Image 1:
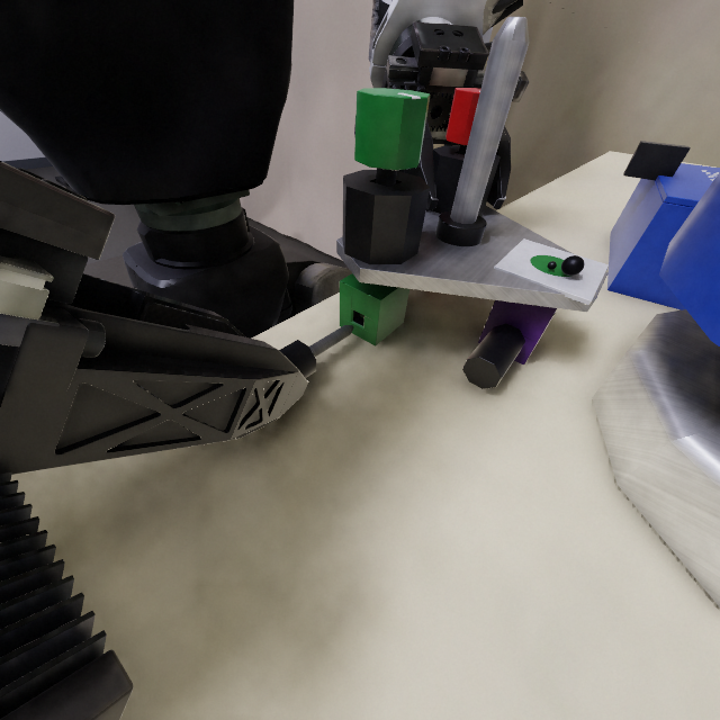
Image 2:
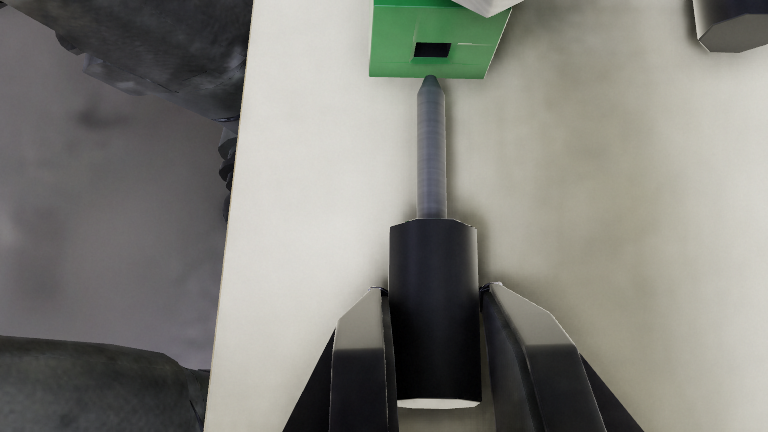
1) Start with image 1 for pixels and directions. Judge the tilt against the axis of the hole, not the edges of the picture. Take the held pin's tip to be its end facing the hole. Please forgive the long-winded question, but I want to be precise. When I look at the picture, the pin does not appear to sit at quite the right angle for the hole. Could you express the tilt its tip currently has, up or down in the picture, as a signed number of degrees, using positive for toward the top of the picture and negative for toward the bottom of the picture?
-2.9°

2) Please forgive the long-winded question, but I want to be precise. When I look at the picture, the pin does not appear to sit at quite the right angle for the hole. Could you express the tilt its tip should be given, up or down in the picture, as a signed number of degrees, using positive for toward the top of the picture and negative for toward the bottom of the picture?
+2.9°

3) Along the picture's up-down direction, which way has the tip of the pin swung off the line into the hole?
Downward

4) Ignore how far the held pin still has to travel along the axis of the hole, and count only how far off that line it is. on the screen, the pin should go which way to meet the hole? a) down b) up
b

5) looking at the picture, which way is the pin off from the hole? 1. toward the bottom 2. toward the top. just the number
1

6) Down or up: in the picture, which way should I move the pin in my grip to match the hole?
up

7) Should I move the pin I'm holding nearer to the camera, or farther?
I should move it nearer.

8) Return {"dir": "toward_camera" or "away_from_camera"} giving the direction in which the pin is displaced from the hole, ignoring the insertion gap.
{"dir": "away_from_camera"}

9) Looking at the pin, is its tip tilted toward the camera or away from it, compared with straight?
away

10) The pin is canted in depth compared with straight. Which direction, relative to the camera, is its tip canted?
Away from the camera

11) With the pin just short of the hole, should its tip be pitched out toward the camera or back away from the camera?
Out toward the camera
